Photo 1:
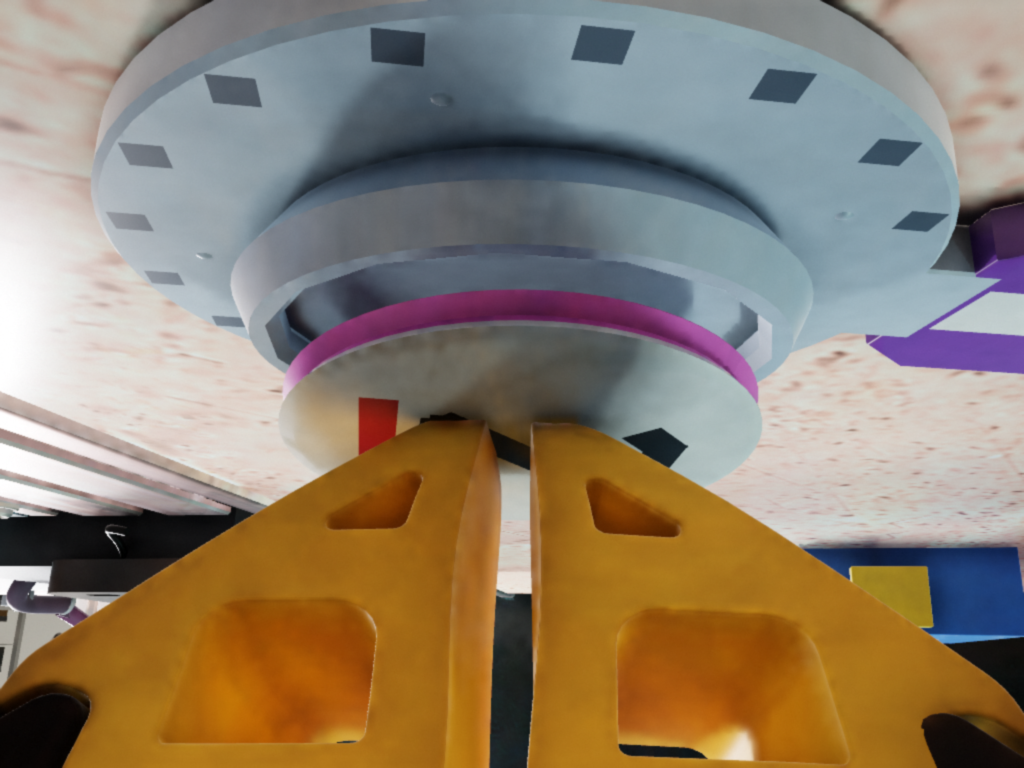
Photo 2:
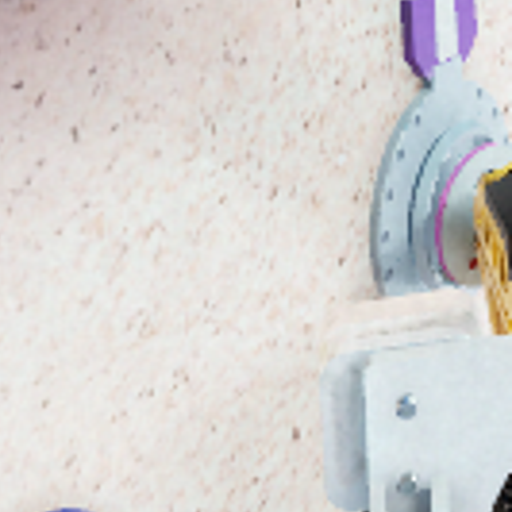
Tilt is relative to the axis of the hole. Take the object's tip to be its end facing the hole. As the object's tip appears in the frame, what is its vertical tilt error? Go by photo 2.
Tip tilted up

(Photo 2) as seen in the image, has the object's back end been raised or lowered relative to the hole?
it's been lowered.

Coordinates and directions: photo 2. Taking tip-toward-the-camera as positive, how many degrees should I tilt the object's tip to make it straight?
9 degrees
